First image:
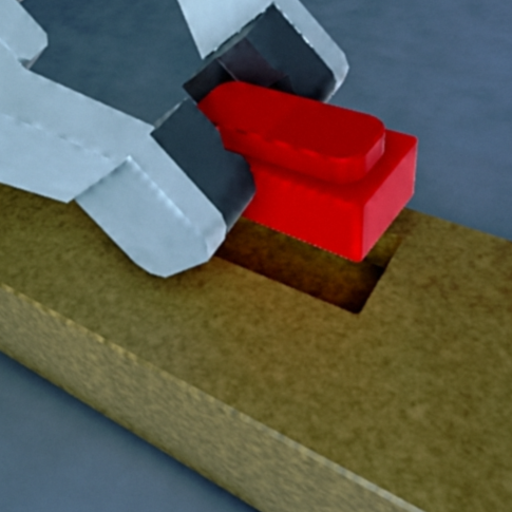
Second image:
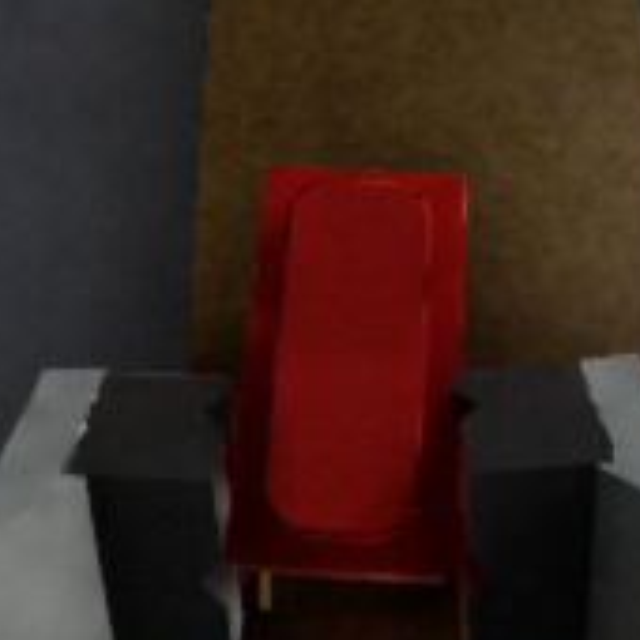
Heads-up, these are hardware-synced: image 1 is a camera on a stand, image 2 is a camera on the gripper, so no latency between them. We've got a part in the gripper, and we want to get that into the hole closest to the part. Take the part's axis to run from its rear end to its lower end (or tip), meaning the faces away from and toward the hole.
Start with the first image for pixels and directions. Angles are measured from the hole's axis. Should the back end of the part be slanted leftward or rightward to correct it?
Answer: It should be slanted rightward.
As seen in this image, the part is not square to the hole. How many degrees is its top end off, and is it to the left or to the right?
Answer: 4.2 degrees, to the left
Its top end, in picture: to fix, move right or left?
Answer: right
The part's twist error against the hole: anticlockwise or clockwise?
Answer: The twist error is clockwise.
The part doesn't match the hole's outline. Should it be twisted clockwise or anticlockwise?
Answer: anticlockwise
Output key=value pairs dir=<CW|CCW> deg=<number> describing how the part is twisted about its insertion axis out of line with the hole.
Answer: dir=CW deg=5.3
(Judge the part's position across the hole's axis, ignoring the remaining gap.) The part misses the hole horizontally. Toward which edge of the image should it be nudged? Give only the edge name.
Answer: left
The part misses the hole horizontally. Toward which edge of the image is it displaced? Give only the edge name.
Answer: right
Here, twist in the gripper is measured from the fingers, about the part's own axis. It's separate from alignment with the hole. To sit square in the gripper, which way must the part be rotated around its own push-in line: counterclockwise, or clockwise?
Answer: It must be rotated counterclockwise, by 5.6 degrees.
